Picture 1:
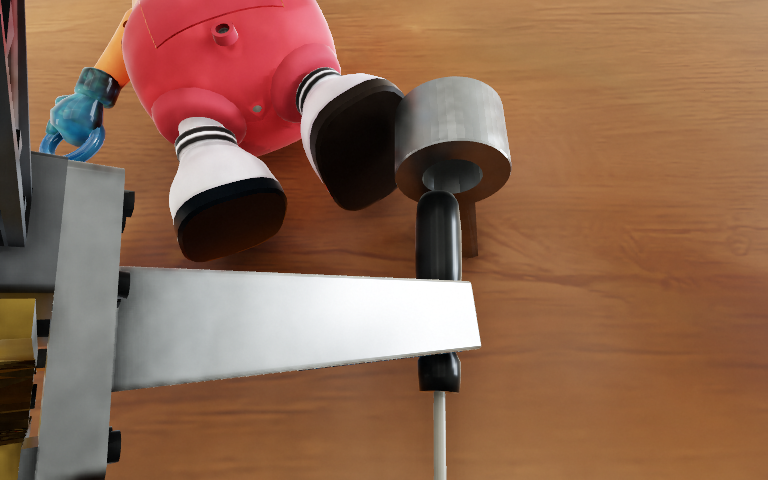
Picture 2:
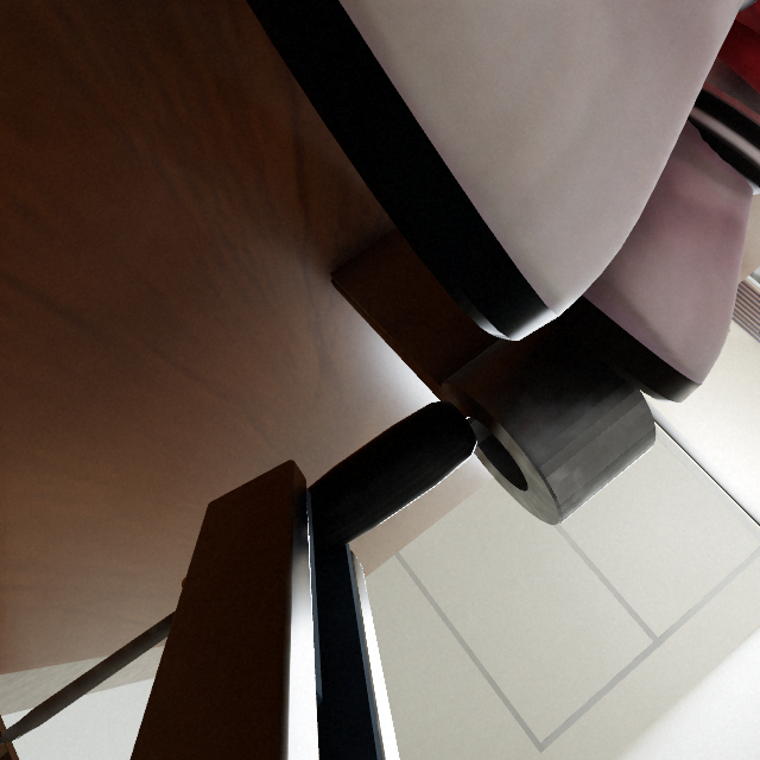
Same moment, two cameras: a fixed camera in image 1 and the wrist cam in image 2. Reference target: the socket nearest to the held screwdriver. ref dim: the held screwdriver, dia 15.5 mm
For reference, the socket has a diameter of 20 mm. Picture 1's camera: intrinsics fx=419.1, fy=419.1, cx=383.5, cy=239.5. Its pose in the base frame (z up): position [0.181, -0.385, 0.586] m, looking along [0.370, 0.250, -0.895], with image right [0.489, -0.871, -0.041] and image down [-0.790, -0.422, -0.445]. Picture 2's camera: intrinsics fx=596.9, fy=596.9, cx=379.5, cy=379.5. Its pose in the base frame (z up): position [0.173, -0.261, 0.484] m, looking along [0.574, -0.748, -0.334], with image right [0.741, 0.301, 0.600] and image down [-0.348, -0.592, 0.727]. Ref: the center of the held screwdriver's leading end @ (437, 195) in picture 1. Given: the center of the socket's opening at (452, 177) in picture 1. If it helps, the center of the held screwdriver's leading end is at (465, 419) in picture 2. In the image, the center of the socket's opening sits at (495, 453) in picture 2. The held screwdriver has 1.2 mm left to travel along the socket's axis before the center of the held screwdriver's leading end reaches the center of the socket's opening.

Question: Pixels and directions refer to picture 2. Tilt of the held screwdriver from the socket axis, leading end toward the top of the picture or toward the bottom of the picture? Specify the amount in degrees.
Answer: Down, 2.8°
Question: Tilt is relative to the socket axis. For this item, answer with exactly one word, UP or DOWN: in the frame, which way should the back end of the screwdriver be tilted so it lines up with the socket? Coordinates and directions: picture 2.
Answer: DOWN
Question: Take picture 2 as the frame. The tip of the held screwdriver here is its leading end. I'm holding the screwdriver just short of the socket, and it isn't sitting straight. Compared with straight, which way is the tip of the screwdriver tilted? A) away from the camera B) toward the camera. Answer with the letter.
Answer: A
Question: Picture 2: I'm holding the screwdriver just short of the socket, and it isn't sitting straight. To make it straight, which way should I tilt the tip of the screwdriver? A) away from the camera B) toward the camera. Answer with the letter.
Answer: B
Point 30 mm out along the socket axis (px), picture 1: (458, 259)
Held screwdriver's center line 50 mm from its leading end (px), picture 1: (438, 337)
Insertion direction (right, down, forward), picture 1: [0.01, -0.90, 0.44]
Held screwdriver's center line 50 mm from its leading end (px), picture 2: (267, 557)
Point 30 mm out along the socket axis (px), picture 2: (386, 540)
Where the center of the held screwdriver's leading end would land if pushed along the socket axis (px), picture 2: (469, 416)
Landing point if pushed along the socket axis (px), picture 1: (437, 192)
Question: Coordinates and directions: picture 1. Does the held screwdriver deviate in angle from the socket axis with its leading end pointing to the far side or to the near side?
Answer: Near side
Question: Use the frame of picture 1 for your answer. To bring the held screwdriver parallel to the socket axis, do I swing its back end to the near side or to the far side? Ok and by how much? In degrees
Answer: Near side, 2.2°
